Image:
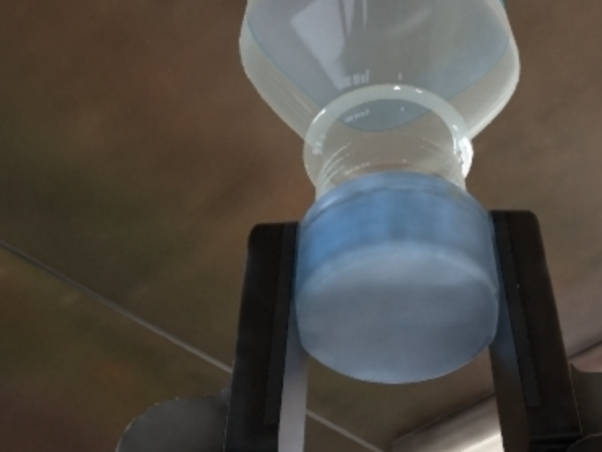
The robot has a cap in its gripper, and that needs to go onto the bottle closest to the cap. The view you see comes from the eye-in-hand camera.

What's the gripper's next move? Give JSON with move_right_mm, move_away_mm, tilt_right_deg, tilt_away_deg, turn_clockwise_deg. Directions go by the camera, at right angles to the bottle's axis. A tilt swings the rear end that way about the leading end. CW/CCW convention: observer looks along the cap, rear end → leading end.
{"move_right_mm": -0.4, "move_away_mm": 6.0, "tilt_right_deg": 1, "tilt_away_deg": 3, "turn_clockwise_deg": 0}

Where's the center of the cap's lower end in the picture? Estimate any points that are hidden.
(396, 245)

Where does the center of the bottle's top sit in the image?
(392, 215)

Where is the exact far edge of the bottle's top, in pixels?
(395, 266)

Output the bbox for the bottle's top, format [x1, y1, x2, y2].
[316, 157, 468, 266]

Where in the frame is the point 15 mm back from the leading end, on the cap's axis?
(398, 319)

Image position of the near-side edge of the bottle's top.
(388, 157)

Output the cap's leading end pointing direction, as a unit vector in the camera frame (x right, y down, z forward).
[-0.06, -0.63, 0.78]

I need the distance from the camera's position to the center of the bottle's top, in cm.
13.3 cm

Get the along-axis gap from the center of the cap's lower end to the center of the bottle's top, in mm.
12.7 mm

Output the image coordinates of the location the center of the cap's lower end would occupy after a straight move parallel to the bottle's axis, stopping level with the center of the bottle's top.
(392, 190)
